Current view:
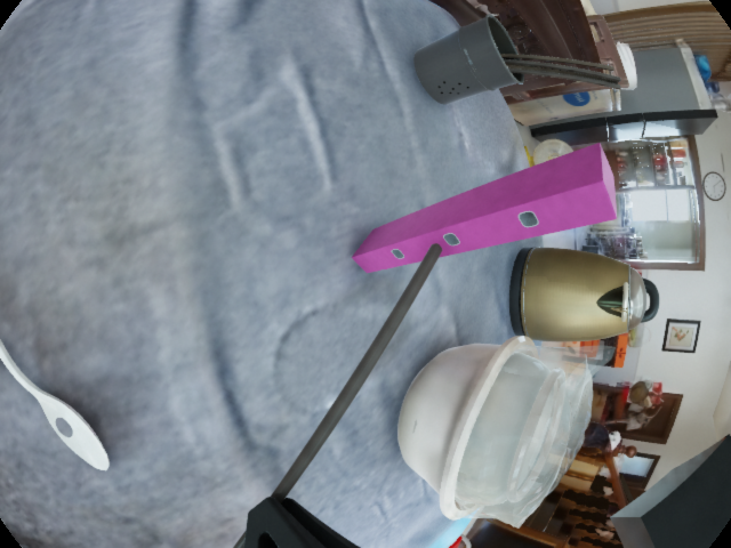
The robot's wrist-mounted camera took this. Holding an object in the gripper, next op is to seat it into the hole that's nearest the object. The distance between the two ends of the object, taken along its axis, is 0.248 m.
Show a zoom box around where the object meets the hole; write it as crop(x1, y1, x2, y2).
crop(380, 200, 500, 320)
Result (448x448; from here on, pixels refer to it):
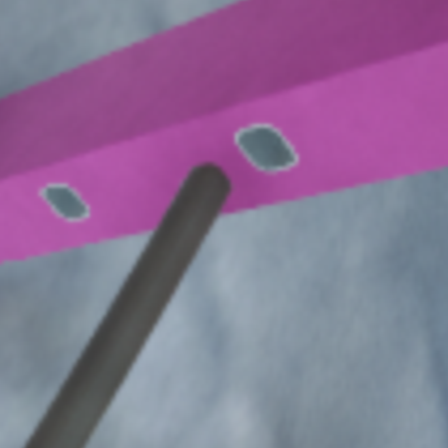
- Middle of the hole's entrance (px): [266, 148]
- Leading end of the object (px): [213, 175]
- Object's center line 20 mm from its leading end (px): [151, 284]
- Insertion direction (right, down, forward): [0.53, -0.73, 0.43]
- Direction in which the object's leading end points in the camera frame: [0.52, -0.74, 0.43]
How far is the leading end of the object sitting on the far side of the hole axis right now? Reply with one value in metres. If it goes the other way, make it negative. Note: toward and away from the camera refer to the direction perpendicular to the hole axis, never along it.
0.0022
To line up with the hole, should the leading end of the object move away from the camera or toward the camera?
Toward
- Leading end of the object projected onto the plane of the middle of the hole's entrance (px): [233, 140]
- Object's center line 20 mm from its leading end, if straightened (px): [150, 282]
